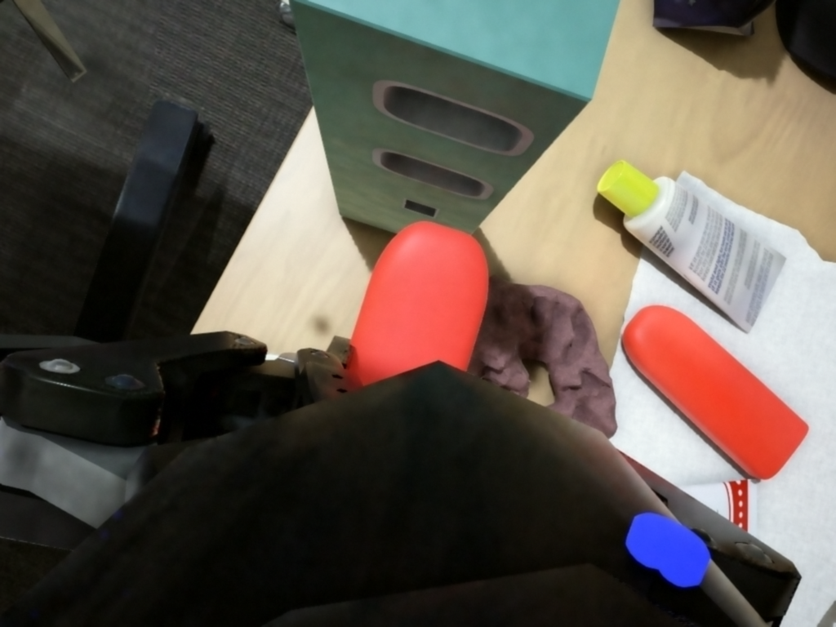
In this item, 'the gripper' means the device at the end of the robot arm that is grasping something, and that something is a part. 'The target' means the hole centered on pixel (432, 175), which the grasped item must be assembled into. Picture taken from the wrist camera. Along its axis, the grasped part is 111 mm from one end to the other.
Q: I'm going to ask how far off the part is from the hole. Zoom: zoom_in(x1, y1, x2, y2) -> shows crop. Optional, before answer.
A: zoom_in(350, 60, 670, 380)
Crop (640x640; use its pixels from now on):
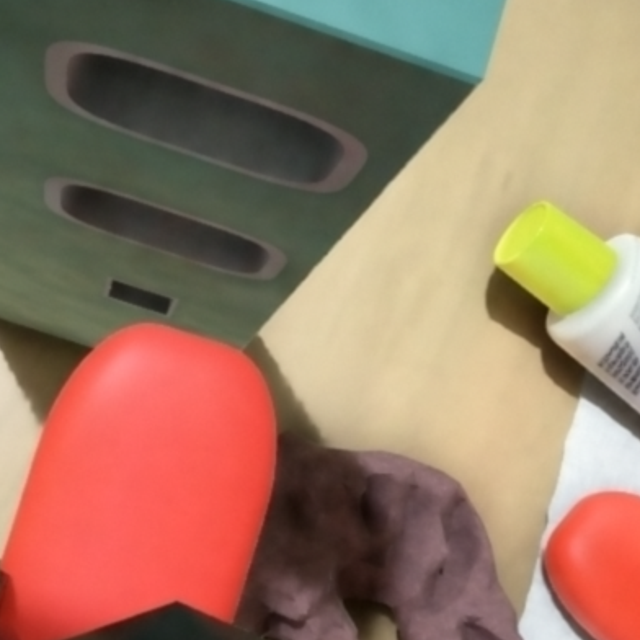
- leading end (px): (195, 335)
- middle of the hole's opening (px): (163, 231)
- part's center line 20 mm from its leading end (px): (158, 453)
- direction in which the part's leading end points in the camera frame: [0.29, -0.95, -0.14]
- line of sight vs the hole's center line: 70 degrees
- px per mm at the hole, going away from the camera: 2.0
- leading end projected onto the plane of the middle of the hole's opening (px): (230, 220)
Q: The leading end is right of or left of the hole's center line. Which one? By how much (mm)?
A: 10.3 mm right
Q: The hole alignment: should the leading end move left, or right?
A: left
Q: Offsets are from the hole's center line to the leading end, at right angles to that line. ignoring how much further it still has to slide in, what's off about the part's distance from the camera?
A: it's too close
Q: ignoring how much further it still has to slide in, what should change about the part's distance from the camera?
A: make it farther
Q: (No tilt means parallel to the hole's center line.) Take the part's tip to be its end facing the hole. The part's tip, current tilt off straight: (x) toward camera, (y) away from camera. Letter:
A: x
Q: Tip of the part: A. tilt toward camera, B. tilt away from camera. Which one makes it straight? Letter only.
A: B
